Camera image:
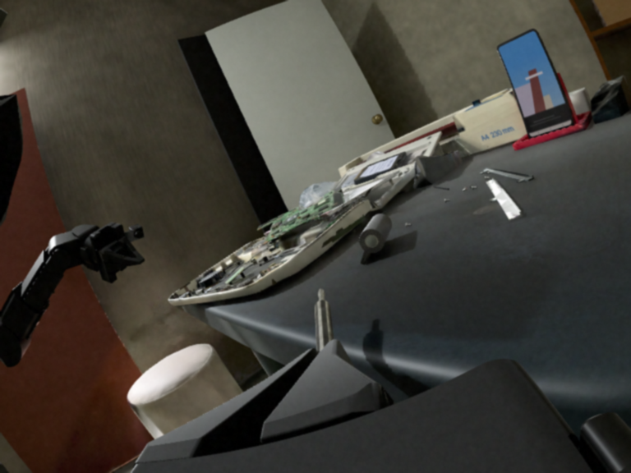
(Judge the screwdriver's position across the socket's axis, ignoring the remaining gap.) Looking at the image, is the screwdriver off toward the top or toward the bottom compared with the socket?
It's off toward the top of the image.
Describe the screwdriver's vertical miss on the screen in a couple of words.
Too far up
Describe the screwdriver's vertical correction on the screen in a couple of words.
Move it down
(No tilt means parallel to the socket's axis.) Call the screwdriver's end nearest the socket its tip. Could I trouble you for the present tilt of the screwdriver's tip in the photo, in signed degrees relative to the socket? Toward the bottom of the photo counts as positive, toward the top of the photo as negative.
-3°
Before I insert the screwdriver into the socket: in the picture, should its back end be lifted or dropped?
Lifted
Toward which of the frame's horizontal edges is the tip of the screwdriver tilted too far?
Toward the top edge
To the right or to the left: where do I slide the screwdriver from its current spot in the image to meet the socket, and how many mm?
To the right, 9.1 mm
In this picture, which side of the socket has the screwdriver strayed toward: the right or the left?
It has strayed toward the left.
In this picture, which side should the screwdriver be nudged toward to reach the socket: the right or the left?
It should be nudged toward the right.
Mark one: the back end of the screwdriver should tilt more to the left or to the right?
left
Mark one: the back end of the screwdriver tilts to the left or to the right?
right
